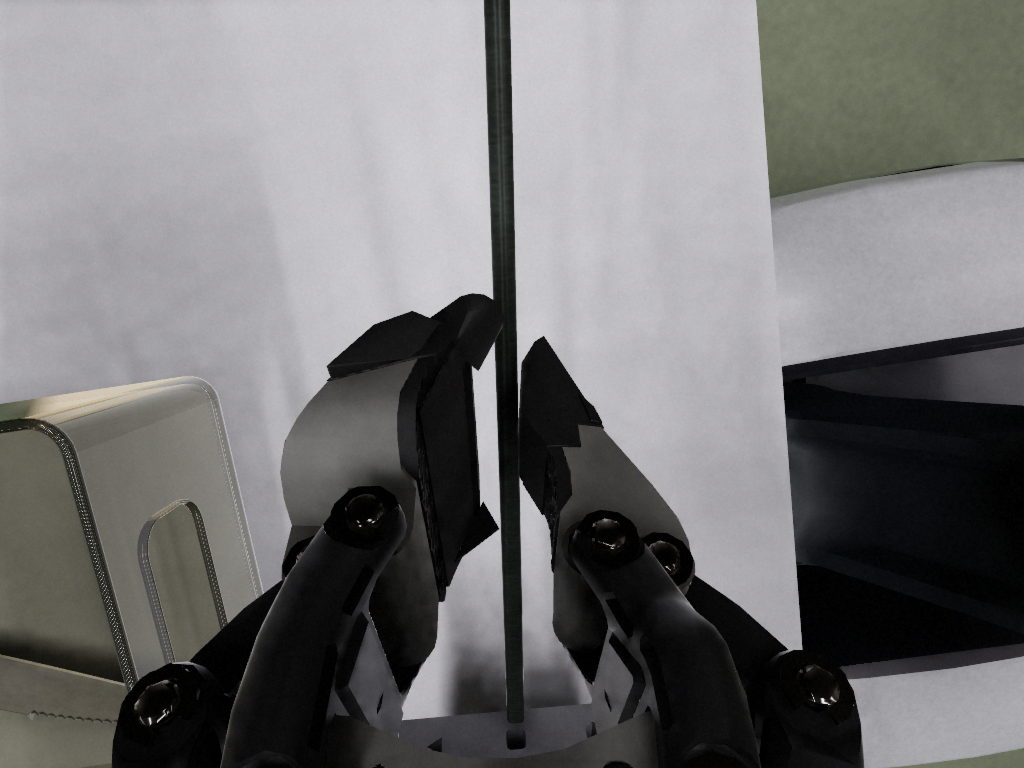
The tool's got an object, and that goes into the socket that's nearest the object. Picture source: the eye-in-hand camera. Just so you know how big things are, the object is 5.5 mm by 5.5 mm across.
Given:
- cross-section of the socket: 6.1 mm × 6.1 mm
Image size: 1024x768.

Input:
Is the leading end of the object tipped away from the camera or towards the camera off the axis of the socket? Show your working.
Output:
If it were straight, the object would be seen about 28° from end-on
It's seen about 32° from end-on
Its rear end leans 32 - 28 = 4° away from the camera, so its leading end points towards the camera
So: Towards
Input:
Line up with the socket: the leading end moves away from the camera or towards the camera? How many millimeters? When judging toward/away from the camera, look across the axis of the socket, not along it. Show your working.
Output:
Leading end at (515, 716), socket at (516, 739)
Gap along the axis ≈ 0.6 mm
Pushed straight in, it lands at (515, 717)
Its miss has a component of 21.1 px away from the camera
Scale that way ≈ 3.27 px/mm
Offset = 21.1 / 3.27 = 6.5 mm
So: 6.5 mm towards
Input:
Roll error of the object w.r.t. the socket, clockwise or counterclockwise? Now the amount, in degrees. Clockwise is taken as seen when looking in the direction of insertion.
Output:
3° clockwise
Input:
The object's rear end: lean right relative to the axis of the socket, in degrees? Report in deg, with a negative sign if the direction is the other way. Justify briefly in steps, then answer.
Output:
Leading end at (515, 716)
50 mm back along its center line: (512, 607)
If it were straight, that would be at (511, 619)
The difference has a component of 1.9 px right
At about 3.61 px/mm, that's 1.9 / 3.61 = 0.5 mm
Its rear end leans asin(0.5 / 50) = 1° that way, so its leading end points left
So: 1
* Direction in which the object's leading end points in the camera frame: [0.02, 0.88, 0.47]
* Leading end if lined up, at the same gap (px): (516, 738)
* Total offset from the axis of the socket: 6.5 mm
